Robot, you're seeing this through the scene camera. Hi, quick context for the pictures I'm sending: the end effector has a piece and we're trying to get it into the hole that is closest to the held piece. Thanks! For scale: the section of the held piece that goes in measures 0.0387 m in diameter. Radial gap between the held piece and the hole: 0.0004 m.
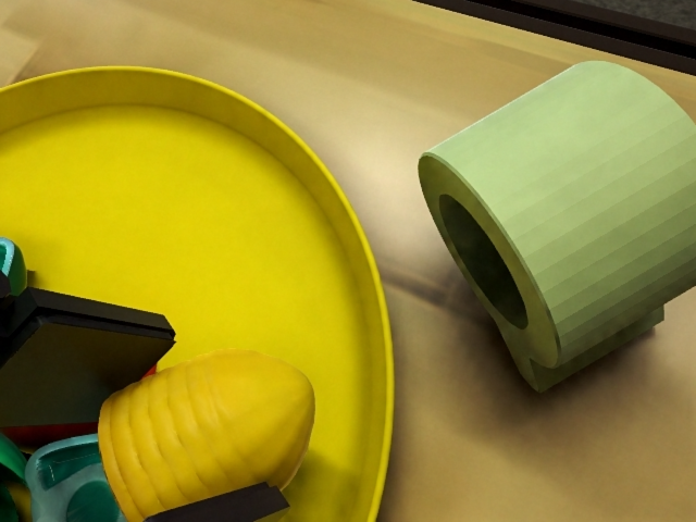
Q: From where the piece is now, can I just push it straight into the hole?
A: Not yet. Swing the piece's back end 3° to the far side, pivoting on its leading end. Move the piece 0.004 m toward the top of the picture and 0.007 m to the far side. Then push it straight in.
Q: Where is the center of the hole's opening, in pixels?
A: (480, 261)
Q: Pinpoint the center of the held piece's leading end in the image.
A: (309, 382)
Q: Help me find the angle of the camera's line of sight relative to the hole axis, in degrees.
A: 77
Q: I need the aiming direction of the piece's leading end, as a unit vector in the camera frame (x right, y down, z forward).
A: [0.87, -0.49, 0.06]
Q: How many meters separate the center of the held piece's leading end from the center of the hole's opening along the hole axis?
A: 0.051 m
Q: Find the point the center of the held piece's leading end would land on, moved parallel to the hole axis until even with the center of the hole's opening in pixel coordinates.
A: (495, 273)
